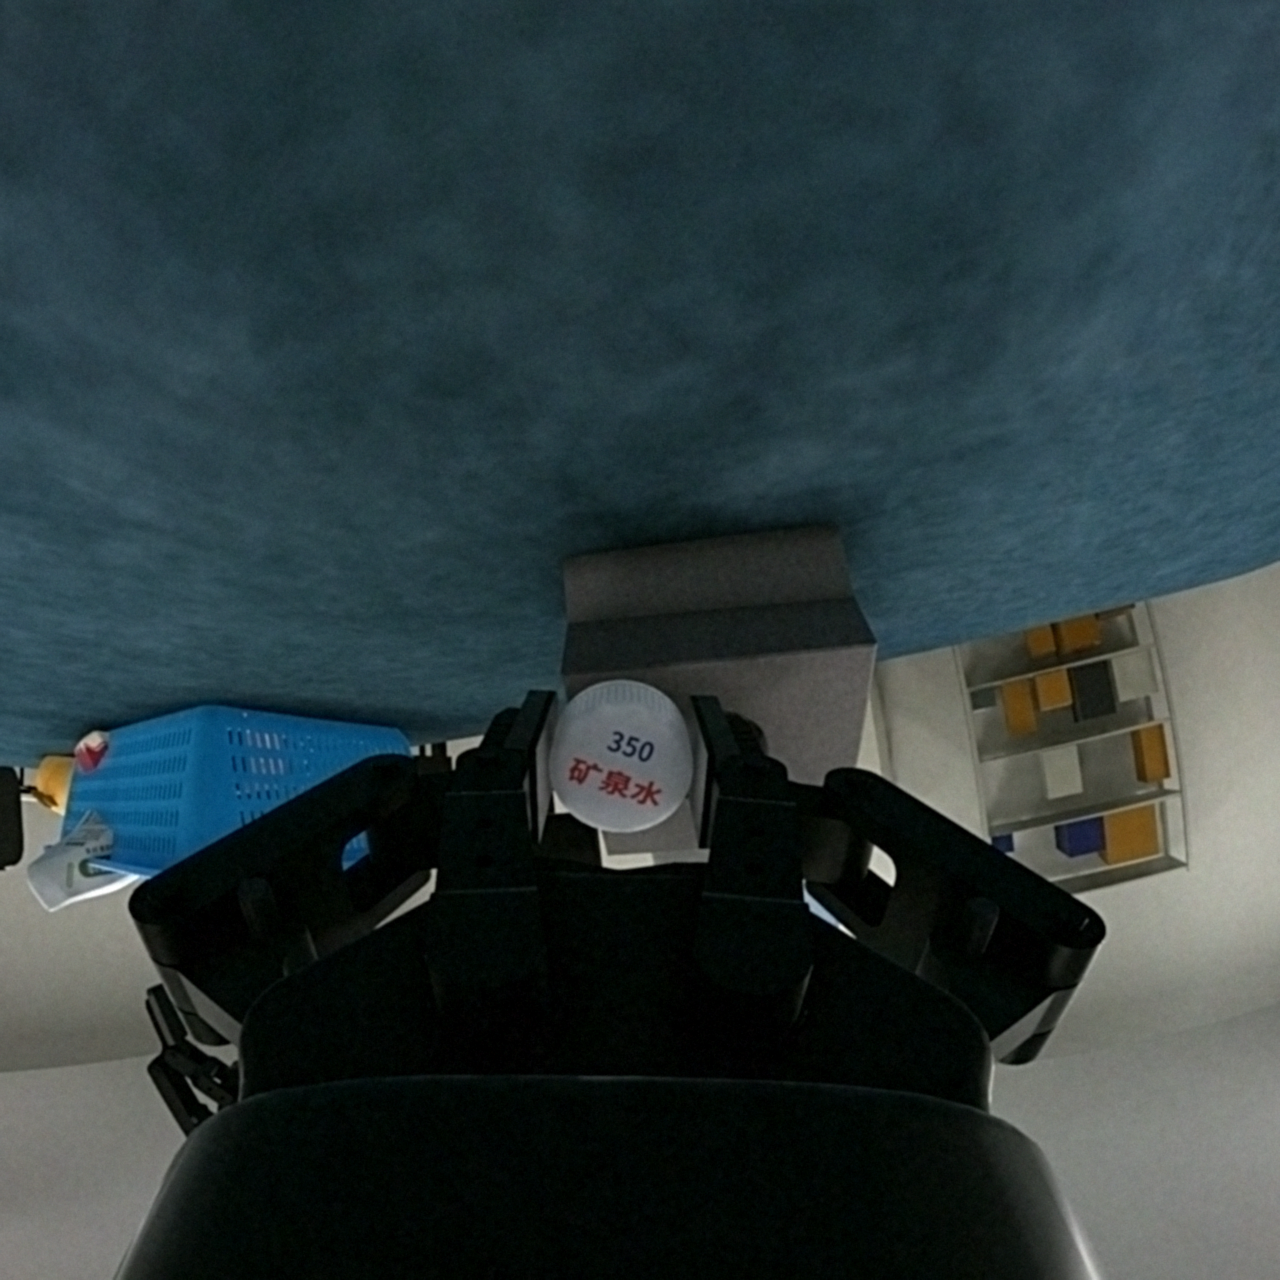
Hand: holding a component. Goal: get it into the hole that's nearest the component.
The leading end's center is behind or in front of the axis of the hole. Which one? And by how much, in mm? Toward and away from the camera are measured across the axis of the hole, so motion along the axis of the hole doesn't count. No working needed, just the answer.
in front, 23.9 mm
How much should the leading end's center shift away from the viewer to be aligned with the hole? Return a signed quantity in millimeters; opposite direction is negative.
23.9
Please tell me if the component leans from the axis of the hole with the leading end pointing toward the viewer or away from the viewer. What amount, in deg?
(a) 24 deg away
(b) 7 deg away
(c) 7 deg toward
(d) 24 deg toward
a
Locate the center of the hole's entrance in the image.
(703, 757)
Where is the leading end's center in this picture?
(621, 743)
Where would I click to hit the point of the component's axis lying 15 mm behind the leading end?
(621, 768)
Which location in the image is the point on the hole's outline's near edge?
(703, 709)
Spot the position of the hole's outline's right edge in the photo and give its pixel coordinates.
(768, 753)
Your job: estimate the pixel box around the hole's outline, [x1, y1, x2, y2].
[637, 709, 768, 798]
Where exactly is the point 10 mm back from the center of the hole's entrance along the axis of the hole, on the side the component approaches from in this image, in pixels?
(706, 783)
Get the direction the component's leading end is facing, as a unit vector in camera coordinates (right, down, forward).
[-0.02, -0.22, 0.98]
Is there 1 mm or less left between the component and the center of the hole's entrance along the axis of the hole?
no
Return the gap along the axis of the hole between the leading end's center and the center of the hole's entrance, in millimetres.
15.8 mm
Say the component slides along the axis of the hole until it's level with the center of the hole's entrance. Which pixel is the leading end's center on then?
(622, 700)
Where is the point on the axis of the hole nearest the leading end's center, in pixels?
(707, 799)
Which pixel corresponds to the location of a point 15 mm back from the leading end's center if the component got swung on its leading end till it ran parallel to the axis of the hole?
(620, 790)
